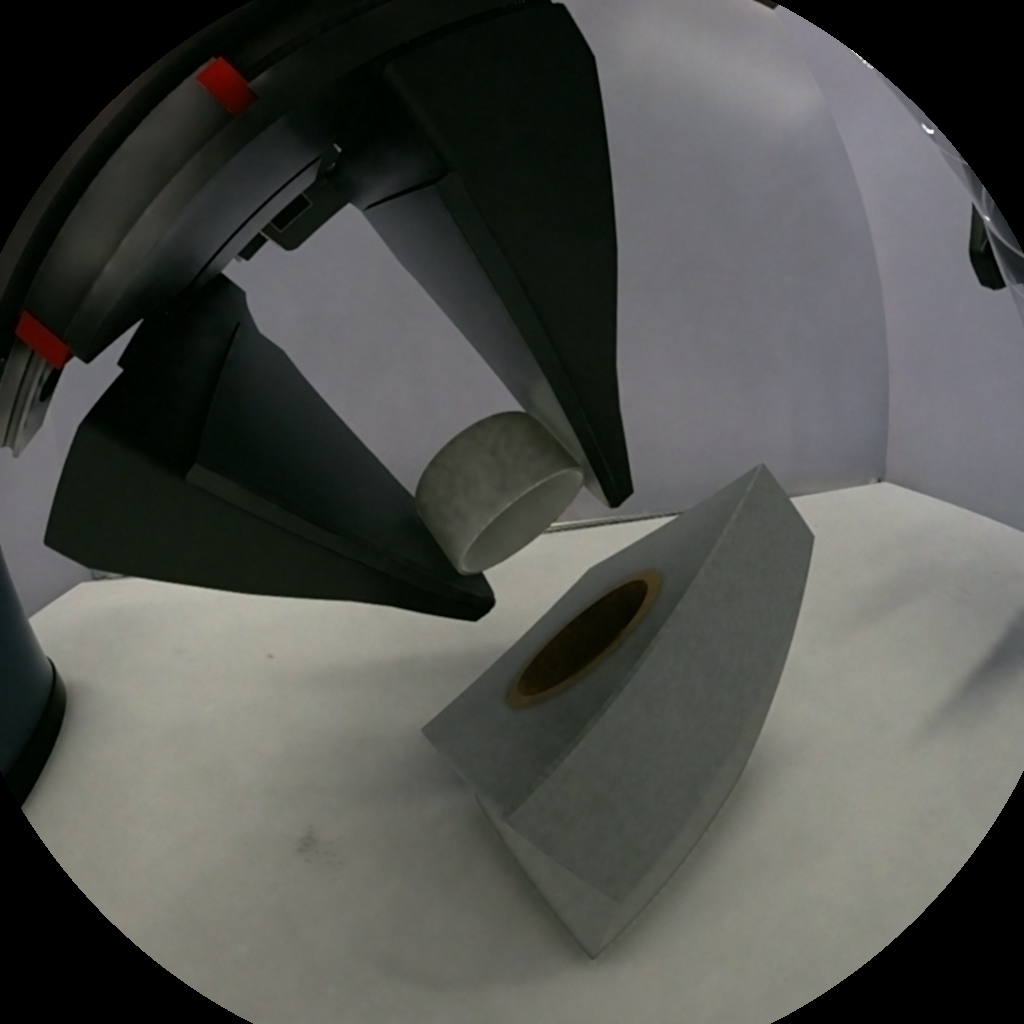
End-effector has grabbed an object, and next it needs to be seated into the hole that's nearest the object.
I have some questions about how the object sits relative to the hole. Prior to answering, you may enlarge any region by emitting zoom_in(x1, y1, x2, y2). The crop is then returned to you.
zoom_in(360, 360, 810, 810)
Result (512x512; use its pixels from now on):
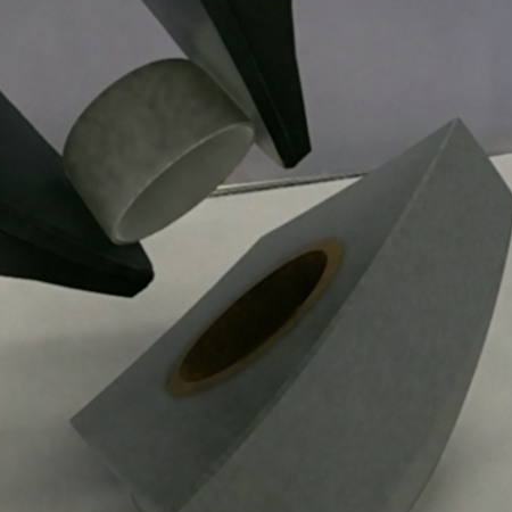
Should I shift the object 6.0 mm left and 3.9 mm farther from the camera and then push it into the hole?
Not yet. Swing the object's back end 2.3° left and 12.4° closer to the camera, pivoting on its leading end. Then make that move, and guide it straight in.
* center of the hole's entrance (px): [251, 314]
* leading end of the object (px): [187, 187]
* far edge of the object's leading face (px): [198, 205]
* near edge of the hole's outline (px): [267, 339]
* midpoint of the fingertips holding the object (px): [184, 177]
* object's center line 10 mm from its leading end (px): [151, 143]
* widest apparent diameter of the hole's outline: 193 px
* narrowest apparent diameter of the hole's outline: 49 px
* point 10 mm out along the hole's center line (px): [214, 272]
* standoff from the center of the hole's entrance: 23.8 mm
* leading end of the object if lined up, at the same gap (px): [161, 211]
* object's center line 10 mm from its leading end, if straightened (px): [148, 142]
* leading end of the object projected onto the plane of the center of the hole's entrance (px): [281, 295]
